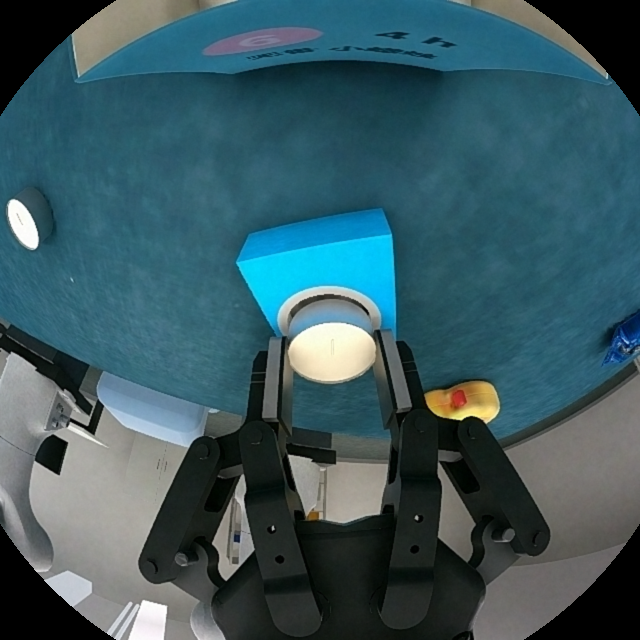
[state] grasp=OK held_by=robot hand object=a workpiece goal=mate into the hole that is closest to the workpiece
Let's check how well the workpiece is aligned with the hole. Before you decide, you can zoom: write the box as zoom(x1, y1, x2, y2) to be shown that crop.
zoom(250, 240, 430, 420)
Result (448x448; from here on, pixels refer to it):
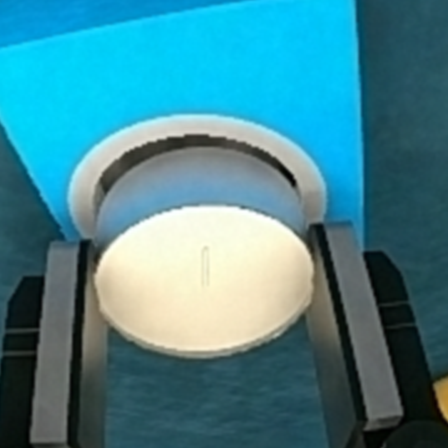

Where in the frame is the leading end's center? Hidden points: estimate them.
x=200, y=230

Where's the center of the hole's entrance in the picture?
x=197, y=211

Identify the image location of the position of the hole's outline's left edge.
x=93, y=210

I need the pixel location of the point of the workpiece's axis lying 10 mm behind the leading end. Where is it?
x=203, y=268

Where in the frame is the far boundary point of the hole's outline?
x=196, y=271

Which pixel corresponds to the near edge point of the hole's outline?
x=198, y=135

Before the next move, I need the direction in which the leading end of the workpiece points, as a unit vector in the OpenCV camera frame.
[-0.02, -0.63, 0.77]

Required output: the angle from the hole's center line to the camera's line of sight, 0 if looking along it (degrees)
50

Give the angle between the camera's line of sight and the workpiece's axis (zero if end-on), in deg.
42

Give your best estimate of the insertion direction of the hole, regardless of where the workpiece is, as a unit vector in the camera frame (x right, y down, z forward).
[0.03, -0.76, 0.65]

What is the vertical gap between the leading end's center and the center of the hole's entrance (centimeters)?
0.42

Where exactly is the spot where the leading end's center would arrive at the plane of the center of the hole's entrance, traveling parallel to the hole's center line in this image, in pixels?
x=200, y=212

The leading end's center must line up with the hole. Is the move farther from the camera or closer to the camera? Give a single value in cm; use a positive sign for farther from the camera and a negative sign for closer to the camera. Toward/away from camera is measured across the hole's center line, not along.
-0.02

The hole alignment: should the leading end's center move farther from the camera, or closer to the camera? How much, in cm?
0.02 cm closer

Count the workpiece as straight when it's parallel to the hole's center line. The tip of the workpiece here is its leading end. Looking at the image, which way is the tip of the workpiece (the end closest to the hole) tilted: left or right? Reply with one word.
left

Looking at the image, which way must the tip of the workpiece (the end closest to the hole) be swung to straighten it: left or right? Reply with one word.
right

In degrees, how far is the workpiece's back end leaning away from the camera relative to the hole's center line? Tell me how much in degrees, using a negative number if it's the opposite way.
-10

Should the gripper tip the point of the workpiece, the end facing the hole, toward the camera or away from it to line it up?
Toward the camera
